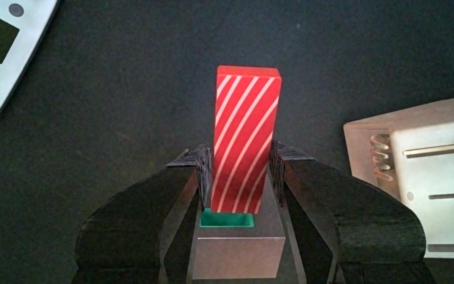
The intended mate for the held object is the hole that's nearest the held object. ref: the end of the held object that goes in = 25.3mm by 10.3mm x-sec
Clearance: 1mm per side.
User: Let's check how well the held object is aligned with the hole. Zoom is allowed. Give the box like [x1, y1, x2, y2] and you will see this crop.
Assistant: [140, 20, 400, 280]
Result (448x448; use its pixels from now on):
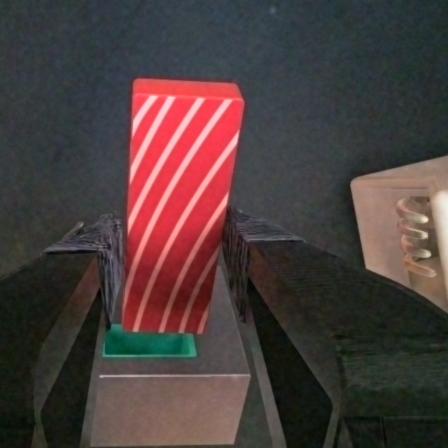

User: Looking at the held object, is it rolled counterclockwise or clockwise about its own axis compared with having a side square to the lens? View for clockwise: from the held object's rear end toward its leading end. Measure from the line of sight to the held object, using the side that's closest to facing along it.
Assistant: counterclockwise

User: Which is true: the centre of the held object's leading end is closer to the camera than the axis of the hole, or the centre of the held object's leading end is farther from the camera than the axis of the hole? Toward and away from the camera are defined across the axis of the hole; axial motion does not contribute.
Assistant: closer

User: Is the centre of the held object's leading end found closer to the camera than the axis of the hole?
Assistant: yes

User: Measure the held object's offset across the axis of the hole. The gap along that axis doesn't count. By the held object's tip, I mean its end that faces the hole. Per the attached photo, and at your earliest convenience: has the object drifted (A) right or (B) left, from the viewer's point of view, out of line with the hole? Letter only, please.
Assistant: A

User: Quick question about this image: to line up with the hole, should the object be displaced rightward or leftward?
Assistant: It should be displaced leftward.

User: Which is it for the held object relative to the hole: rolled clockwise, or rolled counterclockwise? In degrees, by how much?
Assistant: 2° clockwise

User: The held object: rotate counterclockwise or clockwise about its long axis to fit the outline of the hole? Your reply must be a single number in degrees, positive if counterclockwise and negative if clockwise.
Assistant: 2

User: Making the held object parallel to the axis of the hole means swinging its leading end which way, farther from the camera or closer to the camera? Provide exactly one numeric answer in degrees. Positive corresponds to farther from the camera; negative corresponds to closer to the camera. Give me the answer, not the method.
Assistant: 0

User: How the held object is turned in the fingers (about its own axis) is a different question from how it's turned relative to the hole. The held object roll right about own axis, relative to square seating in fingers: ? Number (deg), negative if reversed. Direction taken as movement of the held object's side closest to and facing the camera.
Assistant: 1
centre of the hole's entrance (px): x=146, y=340
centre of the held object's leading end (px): x=163, y=321
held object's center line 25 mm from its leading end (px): x=169, y=258
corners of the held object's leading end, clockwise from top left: x=122, y=308, x=202, y=310, x=205, y=335, x=121, y=332
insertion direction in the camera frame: [-0.07, 0.83, 0.55]
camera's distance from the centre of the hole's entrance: 18.1 cm
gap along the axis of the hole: 13.1 mm
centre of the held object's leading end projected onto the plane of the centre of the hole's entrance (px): x=159, y=350
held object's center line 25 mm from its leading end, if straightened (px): x=170, y=257
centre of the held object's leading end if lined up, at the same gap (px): x=149, y=310
